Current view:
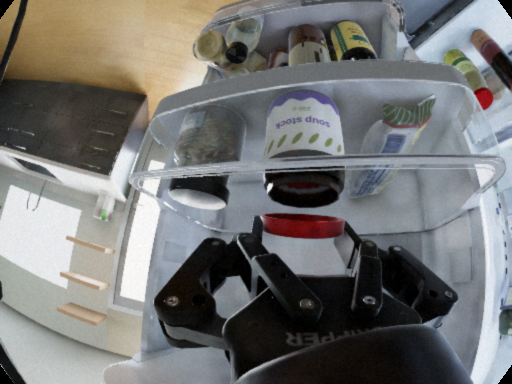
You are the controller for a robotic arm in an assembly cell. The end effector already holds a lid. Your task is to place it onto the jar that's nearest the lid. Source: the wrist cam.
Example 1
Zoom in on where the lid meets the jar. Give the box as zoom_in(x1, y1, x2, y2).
zoom_in(240, 160, 360, 280)
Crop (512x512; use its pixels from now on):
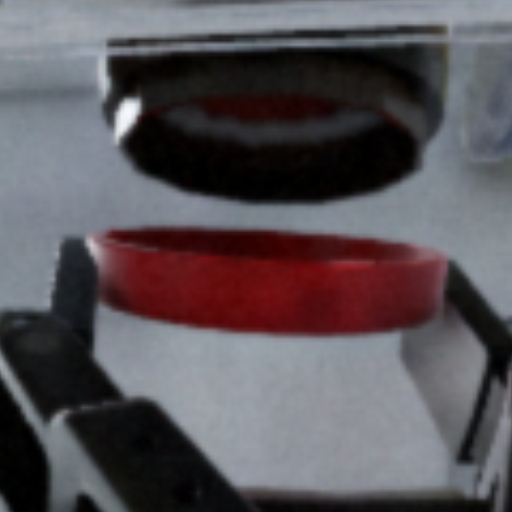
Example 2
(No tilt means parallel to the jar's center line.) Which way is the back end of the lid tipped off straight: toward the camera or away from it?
The back end is tipped away from the camera.
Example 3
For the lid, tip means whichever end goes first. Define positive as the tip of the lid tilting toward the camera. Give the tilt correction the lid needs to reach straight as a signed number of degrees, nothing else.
-20
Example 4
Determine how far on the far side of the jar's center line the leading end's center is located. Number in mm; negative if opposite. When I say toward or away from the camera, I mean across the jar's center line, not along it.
+0.6
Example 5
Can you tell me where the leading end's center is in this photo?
[268, 242]
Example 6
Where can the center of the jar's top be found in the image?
[271, 158]
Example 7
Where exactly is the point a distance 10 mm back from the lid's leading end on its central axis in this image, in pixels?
[264, 298]
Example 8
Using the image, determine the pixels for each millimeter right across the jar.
5.4
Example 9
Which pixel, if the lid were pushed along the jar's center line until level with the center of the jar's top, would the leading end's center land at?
[272, 159]
